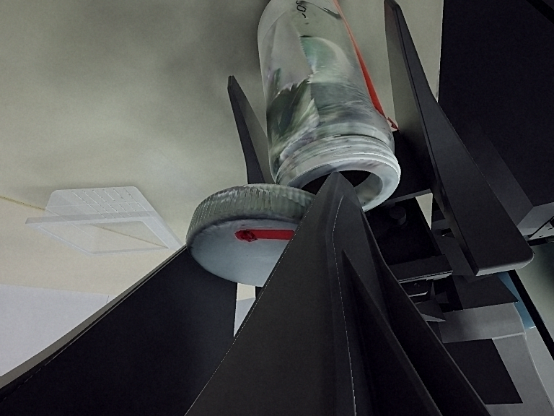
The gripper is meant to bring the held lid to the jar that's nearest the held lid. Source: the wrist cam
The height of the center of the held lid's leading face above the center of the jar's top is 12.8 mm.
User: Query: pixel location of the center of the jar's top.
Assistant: (337, 196)
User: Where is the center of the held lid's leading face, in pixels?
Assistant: (269, 233)
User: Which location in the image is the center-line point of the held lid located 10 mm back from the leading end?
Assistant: (267, 259)
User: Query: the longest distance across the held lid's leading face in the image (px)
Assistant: 155 px
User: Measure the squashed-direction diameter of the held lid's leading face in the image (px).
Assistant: 82 px
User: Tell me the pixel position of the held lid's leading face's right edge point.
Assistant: (347, 229)
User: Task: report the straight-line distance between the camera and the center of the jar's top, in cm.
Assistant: 9.8 cm
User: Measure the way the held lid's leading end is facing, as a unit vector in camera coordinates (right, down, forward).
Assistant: [0.06, -0.80, 0.60]
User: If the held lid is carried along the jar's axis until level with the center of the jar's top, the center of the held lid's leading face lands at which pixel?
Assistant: (266, 201)
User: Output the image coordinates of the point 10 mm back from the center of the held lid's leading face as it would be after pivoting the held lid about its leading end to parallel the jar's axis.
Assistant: (271, 261)
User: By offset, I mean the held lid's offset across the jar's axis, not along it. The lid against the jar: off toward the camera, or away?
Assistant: toward the camera
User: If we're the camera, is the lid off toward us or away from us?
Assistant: toward us
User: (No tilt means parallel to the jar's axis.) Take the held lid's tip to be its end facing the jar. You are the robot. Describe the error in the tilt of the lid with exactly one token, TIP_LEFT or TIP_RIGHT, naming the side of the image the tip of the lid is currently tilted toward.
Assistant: TIP_RIGHT
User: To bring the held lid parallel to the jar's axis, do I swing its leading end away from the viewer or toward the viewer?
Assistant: Toward
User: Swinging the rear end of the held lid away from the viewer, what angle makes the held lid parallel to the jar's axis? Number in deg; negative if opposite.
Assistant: 9.9
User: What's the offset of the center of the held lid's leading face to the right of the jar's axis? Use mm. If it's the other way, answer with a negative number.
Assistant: -26
